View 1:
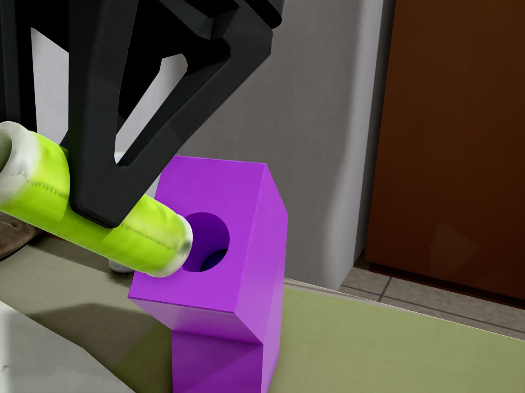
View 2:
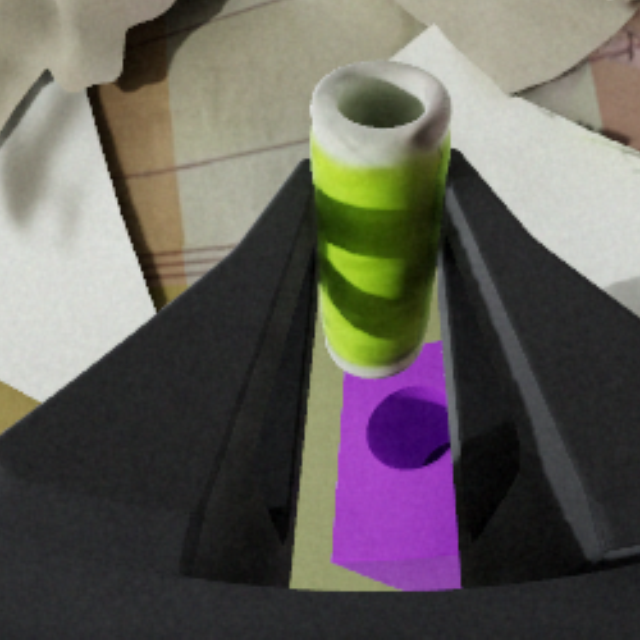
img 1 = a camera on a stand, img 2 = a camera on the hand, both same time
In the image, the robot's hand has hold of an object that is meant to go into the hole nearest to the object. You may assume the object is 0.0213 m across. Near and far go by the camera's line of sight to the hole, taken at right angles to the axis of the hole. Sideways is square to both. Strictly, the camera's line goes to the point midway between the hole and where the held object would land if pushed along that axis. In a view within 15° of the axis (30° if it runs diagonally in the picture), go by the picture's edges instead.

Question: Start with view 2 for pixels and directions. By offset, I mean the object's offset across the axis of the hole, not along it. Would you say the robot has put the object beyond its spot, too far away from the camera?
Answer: Yes
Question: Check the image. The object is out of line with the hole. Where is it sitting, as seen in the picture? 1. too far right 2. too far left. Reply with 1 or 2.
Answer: 1
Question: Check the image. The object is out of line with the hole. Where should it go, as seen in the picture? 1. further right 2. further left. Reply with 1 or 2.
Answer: 2
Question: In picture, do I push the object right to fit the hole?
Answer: No
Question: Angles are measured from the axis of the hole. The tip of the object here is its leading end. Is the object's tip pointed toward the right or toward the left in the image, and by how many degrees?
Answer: Toward the left, 19.0°
